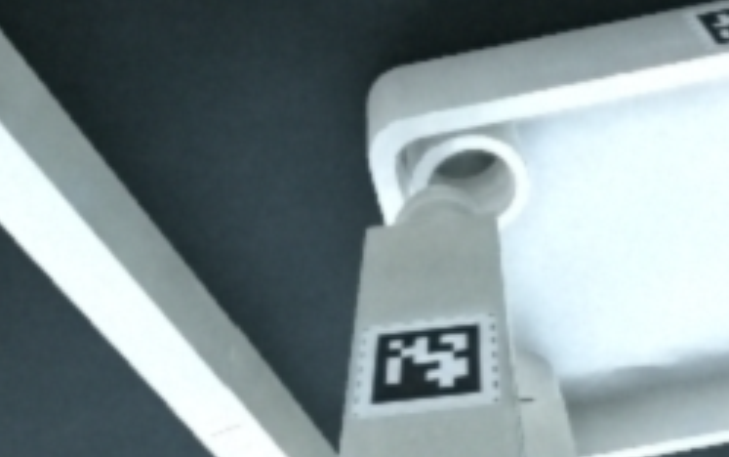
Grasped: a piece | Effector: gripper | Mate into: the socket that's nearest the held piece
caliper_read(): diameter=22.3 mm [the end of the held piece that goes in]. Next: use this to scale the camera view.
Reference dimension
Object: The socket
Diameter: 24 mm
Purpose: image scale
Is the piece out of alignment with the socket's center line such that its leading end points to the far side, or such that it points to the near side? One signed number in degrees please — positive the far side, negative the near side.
3.3
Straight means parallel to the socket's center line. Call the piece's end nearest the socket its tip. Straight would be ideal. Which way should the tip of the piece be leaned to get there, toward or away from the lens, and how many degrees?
Toward the lens, 3.3°
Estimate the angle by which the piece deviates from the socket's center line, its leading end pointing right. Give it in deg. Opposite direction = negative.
3.4
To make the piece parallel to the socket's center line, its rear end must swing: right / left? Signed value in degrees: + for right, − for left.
3.4
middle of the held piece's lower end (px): (440, 217)
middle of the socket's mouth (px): (471, 189)
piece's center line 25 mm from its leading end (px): (440, 271)
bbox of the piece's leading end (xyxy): [401, 183, 478, 249]
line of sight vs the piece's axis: 30.8°
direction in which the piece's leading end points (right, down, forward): [-0.03, -0.58, 0.81]
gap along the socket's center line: 12.6 mm
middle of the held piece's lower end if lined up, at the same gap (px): (476, 214)
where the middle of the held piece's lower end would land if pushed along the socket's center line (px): (437, 191)
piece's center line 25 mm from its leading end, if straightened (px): (447, 275)
